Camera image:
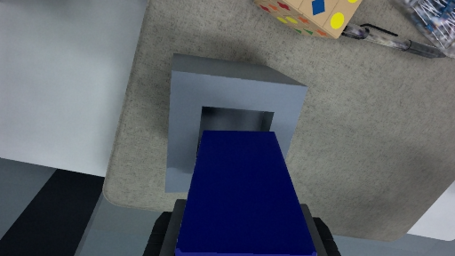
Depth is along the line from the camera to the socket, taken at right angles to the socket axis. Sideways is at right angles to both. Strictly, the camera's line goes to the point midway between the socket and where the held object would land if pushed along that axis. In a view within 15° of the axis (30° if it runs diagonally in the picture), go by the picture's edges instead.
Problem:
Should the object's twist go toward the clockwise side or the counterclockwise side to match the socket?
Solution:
clockwise

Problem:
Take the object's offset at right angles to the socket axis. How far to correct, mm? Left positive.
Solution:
-2.2 mm

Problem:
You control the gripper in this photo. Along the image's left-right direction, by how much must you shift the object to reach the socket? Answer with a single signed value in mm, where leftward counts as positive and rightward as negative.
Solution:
-2.2 mm

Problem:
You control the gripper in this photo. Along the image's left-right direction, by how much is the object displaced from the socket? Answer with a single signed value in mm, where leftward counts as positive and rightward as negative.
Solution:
+2.2 mm

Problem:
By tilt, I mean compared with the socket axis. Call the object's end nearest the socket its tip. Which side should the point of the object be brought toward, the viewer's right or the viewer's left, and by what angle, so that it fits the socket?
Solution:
The viewer's left, 12°

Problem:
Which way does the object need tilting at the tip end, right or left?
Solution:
Left

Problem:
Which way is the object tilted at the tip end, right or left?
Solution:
Right

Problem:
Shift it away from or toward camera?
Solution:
Toward

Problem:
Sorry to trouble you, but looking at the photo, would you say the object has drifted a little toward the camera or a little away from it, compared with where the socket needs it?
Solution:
away
